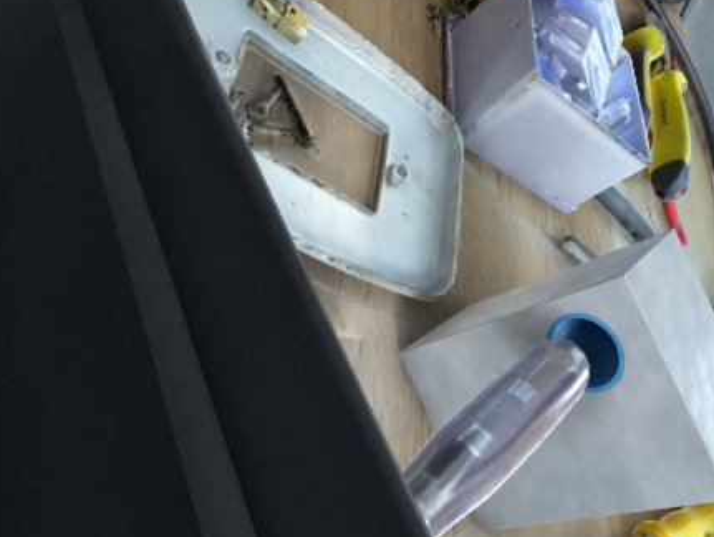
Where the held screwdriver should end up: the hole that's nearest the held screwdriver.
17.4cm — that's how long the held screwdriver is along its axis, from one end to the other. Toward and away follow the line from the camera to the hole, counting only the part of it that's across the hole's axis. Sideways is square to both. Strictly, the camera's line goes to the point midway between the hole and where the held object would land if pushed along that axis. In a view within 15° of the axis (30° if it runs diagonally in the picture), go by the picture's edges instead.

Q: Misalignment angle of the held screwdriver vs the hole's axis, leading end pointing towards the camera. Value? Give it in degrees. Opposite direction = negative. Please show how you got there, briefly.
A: If it were straight, the held screwdriver would be seen about 36° from end-on
It's seen about 35° from end-on
Its tail end leans 36 - 35 = 1° towards the camera, so its leading end points away from the camera
So: -1

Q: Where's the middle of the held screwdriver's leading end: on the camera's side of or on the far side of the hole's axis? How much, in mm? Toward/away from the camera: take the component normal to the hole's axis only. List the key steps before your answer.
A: Leading end at (565, 362), hole at (584, 353)
Gap along the axis ≈ 3.5 mm
Pushed straight in, it lands at (571, 356)
Its miss has a component of 12.0 px away from the camera
Scale that way ≈ 3.08 px/mm
Offset = 12.0 / 3.08 = 3.9 mm
So: 3.9 mm to the far side

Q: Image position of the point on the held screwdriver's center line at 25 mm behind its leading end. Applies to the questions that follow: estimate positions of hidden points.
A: (521, 405)

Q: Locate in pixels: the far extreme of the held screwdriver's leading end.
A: (549, 378)

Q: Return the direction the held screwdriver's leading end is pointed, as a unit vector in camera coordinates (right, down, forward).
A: [0.52, -0.20, 0.83]

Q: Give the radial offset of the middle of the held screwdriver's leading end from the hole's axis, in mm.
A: 4.3
